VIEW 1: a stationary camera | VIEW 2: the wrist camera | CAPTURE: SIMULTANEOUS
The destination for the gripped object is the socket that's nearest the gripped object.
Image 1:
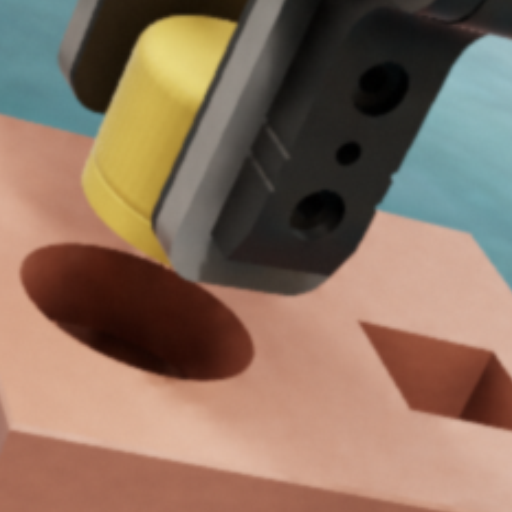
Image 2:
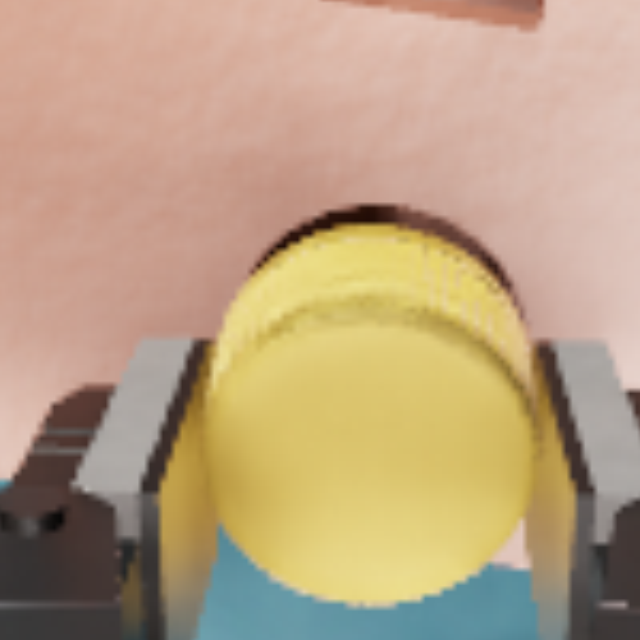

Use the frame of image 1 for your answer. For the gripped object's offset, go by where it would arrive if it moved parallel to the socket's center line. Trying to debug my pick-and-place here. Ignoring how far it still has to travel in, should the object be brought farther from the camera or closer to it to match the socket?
Closer
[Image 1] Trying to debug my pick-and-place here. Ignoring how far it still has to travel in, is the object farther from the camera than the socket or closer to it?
Farther
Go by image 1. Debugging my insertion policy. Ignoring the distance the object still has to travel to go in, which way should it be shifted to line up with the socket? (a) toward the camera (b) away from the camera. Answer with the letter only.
a
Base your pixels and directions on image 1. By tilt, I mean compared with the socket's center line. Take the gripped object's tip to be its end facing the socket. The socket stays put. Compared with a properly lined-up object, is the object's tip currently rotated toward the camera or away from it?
The tip is rotated 4° away from the camera.
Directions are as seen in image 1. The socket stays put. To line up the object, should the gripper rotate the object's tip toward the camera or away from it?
Rotate the tip 4° toward the camera.
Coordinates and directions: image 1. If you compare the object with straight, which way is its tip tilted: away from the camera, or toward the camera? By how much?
Away from the camera, 4 degrees
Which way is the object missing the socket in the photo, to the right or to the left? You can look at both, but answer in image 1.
It's missing it to the right.
